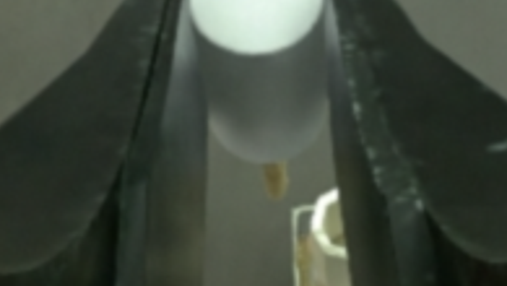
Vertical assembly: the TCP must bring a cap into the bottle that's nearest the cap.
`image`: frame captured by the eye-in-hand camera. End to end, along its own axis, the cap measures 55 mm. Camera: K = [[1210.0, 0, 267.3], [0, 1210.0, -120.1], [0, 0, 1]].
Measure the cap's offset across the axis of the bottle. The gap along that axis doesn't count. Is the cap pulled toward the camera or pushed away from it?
pushed
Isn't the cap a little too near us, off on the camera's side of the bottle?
No
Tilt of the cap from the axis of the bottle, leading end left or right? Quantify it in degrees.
0.8° left
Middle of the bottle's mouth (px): (348, 222)
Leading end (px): (276, 191)
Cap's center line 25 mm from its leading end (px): (268, 115)
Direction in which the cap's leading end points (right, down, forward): [0.05, 0.60, 0.80]
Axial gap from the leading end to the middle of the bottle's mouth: 2.8 mm
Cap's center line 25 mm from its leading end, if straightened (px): (266, 118)
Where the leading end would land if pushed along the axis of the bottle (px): (277, 199)
